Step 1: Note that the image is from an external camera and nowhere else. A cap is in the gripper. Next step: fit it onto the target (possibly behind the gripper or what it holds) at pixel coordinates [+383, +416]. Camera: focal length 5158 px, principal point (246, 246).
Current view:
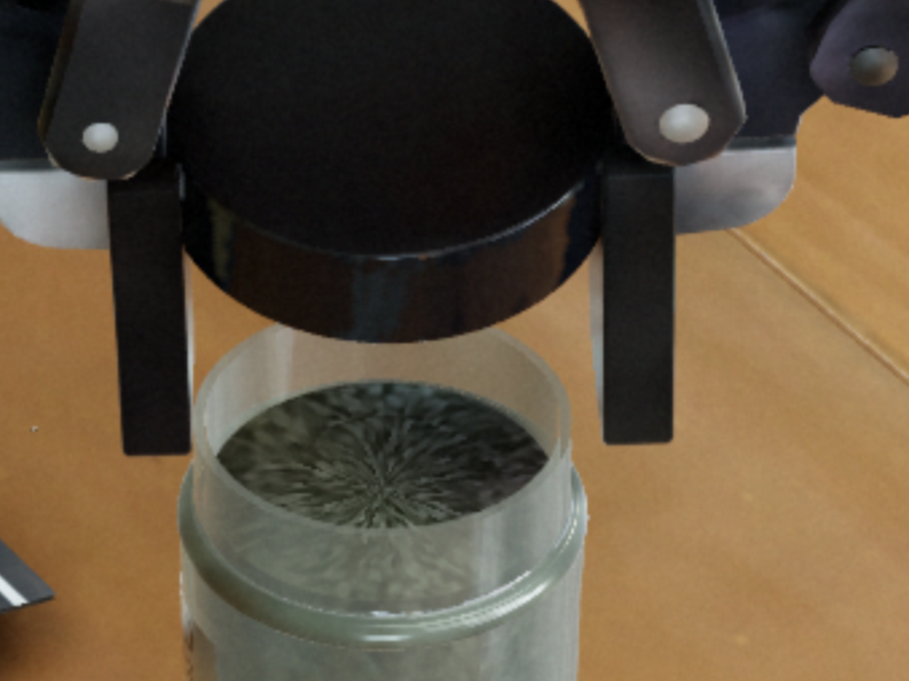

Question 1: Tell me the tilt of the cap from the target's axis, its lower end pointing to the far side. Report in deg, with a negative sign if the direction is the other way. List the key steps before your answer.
If it were straight, the cap would be seen about 55° from end-on
It's seen about 46° from end-on
Its back end leans 55 - 46 = 9° to the near side, so its lower end points to the far side
Answer: +9
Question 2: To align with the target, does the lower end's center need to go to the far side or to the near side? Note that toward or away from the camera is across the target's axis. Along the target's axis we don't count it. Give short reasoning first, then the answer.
Lower end at (388, 185), target at (383, 416)
Gap along the axis ≈ 34.6 mm
Pushed straight on, it lands at (386, 456)
Its miss has a component of 40.6 px to the near side
Scale that way ≈ 5.85 px/mm
Offset = 40.6 / 5.85 = 6.9 mm
Answer: far side
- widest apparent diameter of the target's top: 379 px
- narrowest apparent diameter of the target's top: 230 px
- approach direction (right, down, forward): [0.01, 0.81, 0.58]
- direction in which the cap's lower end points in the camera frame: [0.02, 0.71, 0.71]
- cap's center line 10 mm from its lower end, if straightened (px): (388, 103)
